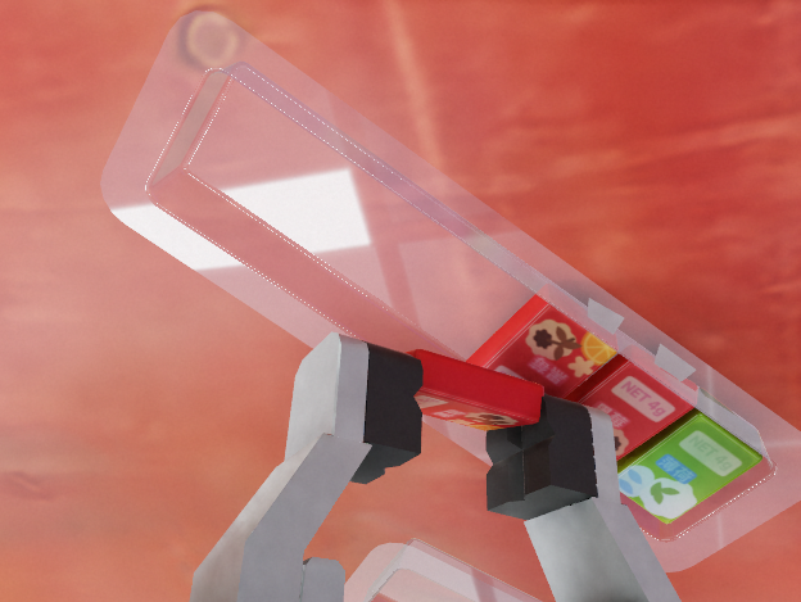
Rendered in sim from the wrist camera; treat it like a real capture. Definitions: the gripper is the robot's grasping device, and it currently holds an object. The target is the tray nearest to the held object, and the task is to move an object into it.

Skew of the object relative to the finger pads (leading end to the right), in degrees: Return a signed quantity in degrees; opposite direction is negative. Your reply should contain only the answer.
0
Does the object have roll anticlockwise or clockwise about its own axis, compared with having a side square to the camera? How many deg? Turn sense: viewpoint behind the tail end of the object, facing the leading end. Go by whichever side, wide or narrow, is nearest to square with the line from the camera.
30° clockwise
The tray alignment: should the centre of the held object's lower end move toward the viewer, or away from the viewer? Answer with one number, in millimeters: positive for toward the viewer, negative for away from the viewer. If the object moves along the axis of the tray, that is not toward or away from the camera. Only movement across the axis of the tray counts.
1.9
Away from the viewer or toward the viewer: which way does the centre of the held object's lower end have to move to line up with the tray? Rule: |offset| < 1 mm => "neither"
Toward
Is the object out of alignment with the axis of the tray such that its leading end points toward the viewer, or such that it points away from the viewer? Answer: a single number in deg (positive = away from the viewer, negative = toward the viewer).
-37
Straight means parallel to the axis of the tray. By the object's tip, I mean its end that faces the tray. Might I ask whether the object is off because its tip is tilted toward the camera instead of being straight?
Yes
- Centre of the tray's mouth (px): (466,334)
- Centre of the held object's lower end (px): (458,372)
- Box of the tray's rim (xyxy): [144, 65, 781, 544]
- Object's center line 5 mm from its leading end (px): (454,401)
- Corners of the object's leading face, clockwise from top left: (371,361), (417,345), (547,384), (491,395)
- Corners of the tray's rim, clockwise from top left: (212,65), (781,469), (665,544), (144,195)
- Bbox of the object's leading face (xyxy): [371, 345, 547, 395]
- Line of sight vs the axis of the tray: 36°
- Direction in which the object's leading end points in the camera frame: [0.16, -0.94, 0.31]
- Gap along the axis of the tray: 9.0 mm
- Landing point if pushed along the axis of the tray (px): (464,342)
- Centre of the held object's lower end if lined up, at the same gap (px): (459,364)
